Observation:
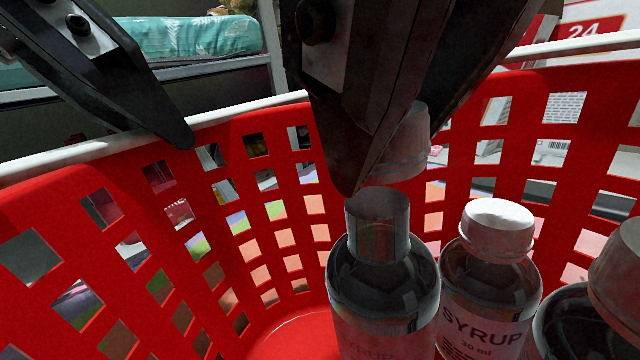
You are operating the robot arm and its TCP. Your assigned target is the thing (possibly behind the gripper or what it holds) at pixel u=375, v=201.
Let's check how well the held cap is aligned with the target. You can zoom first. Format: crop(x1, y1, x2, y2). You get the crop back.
crop(290, 120, 430, 260)
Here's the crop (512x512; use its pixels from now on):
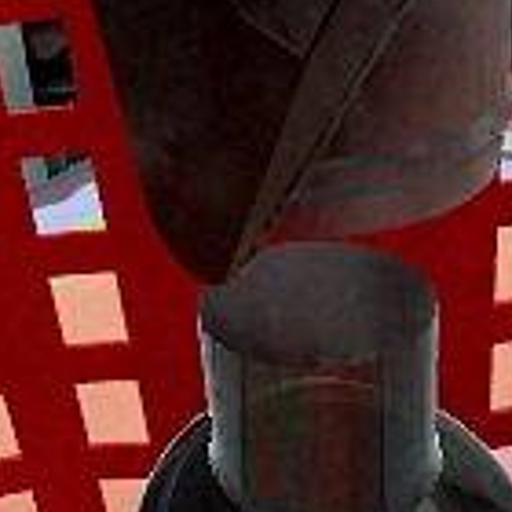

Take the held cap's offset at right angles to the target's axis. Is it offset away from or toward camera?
Away

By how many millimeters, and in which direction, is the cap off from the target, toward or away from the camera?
2 mm away from the camera

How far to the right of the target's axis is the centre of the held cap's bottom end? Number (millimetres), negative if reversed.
1

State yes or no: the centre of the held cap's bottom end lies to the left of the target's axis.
no

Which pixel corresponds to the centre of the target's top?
(313, 296)

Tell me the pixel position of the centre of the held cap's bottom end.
(320, 160)

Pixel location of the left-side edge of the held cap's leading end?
(158, 171)

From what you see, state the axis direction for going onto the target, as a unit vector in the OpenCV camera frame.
[0.15, 0.88, 0.45]

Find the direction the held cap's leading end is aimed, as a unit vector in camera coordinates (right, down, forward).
[0.16, 0.88, 0.45]

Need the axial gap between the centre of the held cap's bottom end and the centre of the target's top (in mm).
12 mm

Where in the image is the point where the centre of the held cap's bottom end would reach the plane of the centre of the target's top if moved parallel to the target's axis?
(326, 284)

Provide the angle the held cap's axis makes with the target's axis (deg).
1°
